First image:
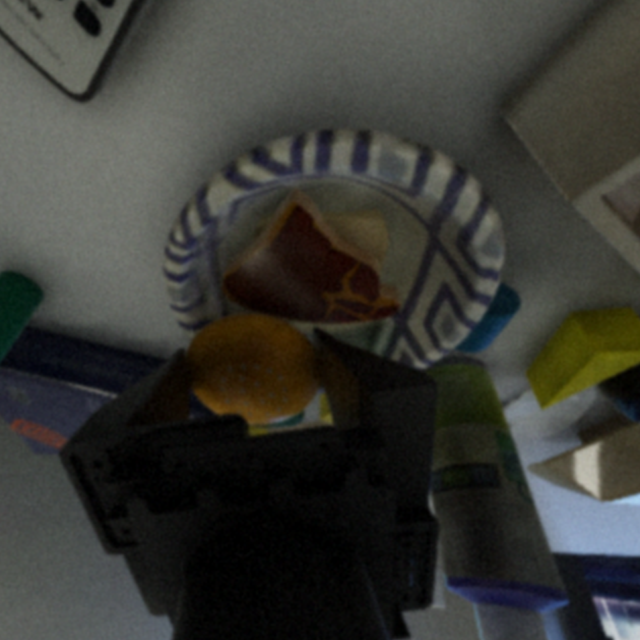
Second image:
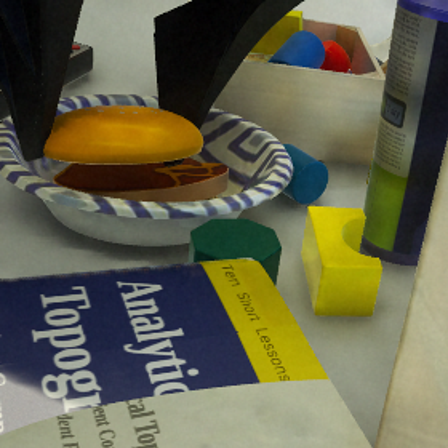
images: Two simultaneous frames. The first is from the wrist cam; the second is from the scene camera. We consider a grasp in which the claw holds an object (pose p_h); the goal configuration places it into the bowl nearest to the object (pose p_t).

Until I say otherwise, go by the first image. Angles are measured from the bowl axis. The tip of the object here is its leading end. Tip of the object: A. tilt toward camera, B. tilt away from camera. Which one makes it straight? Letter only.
A
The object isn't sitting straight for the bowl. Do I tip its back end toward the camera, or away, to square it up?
Away
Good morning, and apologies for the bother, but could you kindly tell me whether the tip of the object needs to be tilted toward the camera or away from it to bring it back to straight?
Toward
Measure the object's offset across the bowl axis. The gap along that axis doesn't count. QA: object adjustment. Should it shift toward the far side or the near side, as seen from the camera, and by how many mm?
Near side, 32.1 mm
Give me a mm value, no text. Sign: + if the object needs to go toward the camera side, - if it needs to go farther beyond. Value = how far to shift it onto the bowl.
32.1
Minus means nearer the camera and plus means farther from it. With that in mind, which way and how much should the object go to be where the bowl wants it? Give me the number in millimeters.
-32.1 mm
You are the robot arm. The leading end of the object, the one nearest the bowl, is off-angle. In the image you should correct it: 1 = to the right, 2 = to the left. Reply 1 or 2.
1
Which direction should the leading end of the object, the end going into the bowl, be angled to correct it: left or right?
right
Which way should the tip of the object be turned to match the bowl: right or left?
Right
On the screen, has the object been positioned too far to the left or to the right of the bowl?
It has been positioned too far to the left.
